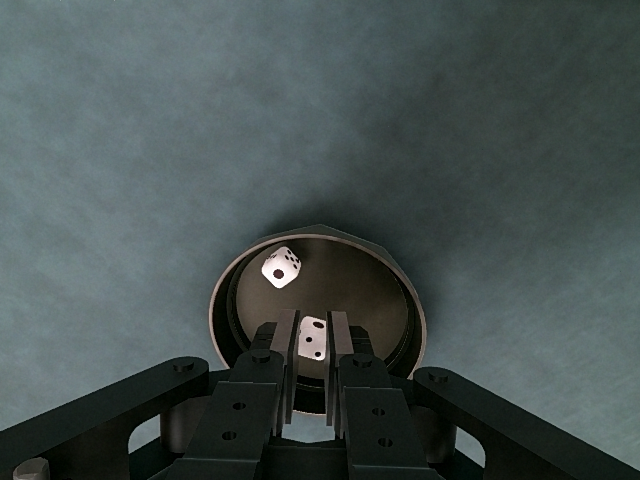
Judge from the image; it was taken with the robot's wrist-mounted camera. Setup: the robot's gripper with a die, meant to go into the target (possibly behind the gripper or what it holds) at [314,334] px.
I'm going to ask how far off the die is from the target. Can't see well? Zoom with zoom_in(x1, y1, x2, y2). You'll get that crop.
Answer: zoom_in(140, 100, 510, 470)
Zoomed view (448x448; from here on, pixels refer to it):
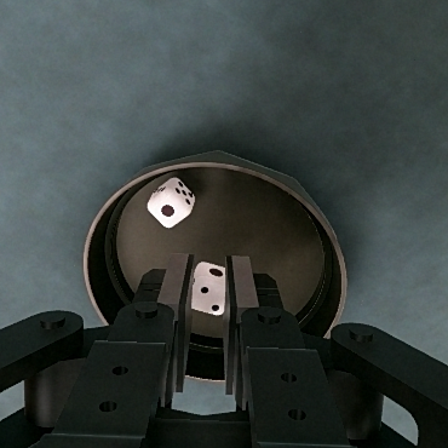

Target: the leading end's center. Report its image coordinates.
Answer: [210, 277]

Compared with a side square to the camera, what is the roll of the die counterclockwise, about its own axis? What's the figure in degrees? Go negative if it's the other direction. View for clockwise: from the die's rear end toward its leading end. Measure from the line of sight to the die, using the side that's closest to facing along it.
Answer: -16

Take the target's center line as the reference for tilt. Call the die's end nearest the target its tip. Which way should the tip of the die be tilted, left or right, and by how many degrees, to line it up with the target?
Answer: Right, 6 degrees

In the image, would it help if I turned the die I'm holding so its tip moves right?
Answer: Yes

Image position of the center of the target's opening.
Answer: [211, 284]

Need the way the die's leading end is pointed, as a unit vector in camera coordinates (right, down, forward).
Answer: [0.00, -0.35, 0.94]

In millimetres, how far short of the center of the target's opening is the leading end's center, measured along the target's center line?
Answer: 5 mm

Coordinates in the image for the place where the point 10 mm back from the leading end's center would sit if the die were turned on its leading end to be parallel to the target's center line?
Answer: [205, 298]

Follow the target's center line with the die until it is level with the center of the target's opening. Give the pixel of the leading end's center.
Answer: [212, 268]

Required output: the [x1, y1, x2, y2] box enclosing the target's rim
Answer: [87, 167, 341, 380]

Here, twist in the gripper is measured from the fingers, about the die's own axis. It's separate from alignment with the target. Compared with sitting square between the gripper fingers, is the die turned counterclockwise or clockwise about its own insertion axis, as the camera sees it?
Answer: Clockwise

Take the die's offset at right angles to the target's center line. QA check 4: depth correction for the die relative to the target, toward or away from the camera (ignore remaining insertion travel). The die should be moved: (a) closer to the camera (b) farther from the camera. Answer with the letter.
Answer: b

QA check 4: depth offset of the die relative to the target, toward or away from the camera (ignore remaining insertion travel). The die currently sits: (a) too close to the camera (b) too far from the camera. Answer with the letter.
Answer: a
